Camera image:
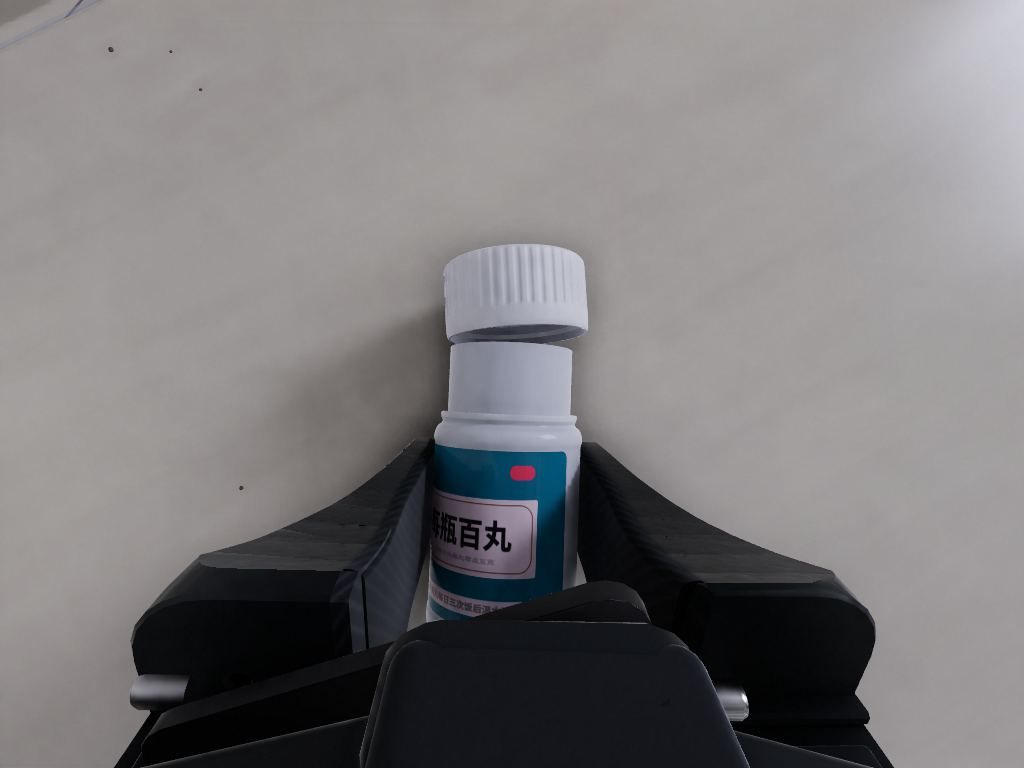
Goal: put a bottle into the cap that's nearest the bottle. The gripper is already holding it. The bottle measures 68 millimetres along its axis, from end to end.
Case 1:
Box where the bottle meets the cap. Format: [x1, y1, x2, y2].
[210, 240, 690, 720]
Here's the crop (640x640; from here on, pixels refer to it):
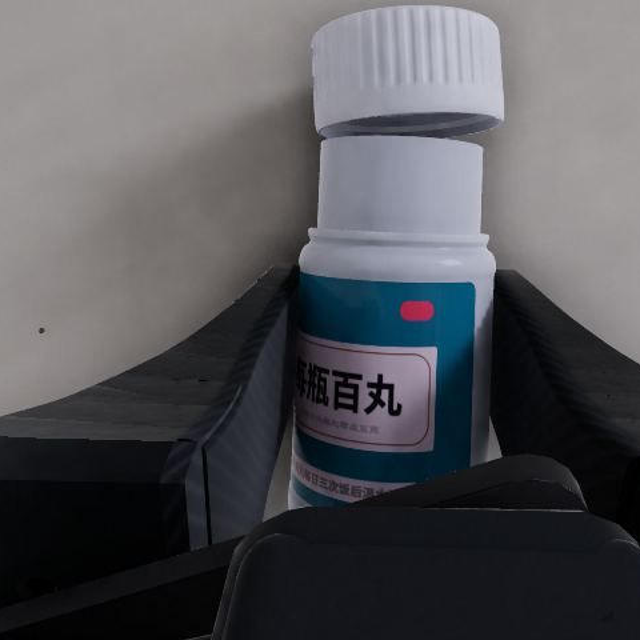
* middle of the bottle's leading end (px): (402, 146)
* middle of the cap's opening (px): (410, 128)
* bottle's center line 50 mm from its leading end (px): (391, 414)
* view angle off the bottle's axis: 83 degrees
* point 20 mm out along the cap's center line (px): (416, 234)
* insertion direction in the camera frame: [-0.06, -1.00, 0.05]
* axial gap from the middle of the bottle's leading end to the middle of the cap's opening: 3.3 mm
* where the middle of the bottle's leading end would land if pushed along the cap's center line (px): (401, 129)

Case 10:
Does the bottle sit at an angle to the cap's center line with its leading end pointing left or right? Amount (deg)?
right, 5 degrees

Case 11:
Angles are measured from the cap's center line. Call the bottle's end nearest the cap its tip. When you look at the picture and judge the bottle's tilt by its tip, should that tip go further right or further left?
The tip should go further left.

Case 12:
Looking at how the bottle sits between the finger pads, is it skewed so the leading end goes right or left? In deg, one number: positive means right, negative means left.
0
